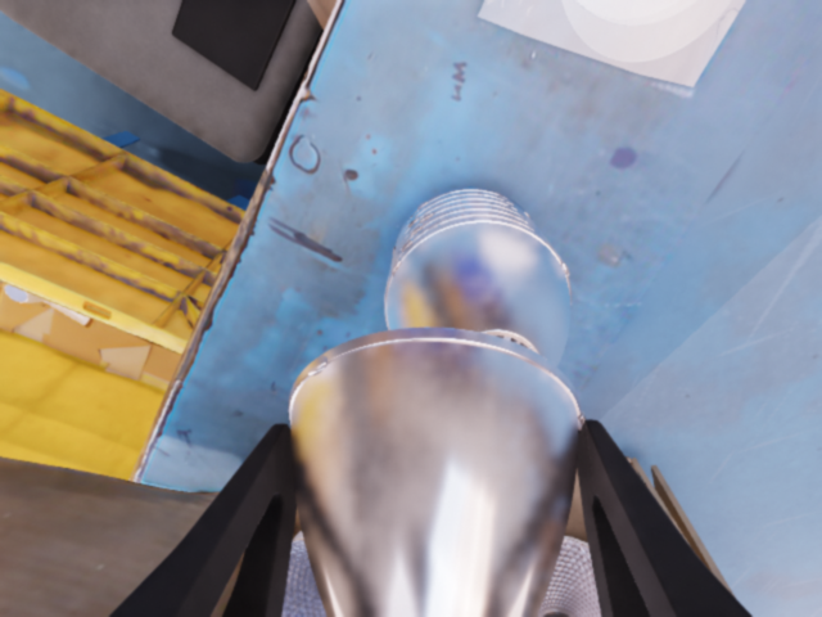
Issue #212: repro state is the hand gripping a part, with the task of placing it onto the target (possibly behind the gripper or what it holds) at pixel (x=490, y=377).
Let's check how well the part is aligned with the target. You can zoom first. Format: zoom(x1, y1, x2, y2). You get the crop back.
zoom(220, 157, 680, 617)
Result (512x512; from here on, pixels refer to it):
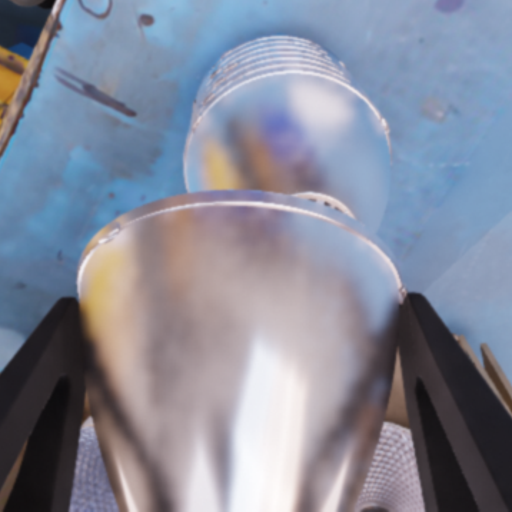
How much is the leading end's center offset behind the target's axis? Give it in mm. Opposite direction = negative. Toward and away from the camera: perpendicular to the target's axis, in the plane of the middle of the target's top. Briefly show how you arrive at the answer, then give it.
Leading end at [236, 298], target at [301, 245]
Gap along the axis ≈ 20.8 mm
Pushed straight on, it lands at [236, 243]
Its miss has a component of 7.6 px toward the viewer
Scale that way ≈ 3.09 px/mm
Offset = 7.6 / 3.09 = 2.5 mm
Answer: -2.5
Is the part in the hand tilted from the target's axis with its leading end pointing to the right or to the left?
Right
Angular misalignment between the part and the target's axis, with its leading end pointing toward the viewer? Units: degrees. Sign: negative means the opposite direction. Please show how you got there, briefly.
If it were straight, the part would be seen about 42° from end-on
It's seen about 59° from end-on
Its back end leans 59 - 42 = 17° away from the viewer, so its leading end points toward the viewer
Answer: 17
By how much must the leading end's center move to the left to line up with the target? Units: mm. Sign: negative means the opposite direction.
-17.0
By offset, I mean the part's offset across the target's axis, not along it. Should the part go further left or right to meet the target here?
right
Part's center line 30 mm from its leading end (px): [233, 445]
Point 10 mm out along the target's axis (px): [306, 269]
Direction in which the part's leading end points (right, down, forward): [0.05, -0.69, 0.72]
